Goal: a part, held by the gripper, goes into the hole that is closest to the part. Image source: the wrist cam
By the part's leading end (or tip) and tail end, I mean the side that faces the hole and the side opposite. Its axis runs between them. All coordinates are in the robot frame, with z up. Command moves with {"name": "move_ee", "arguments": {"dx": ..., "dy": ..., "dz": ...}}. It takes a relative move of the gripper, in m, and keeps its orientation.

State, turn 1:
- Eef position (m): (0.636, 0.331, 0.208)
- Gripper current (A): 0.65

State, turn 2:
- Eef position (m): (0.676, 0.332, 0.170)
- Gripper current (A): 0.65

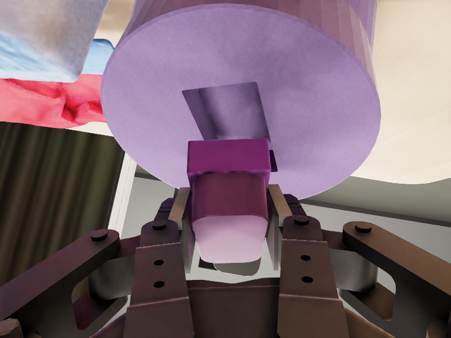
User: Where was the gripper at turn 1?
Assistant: (0.636, 0.331, 0.208)
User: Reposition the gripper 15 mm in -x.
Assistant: {"name": "move_ee", "arguments": {"dx": -0.015, "dy": 0.000, "dz": 0.000}}
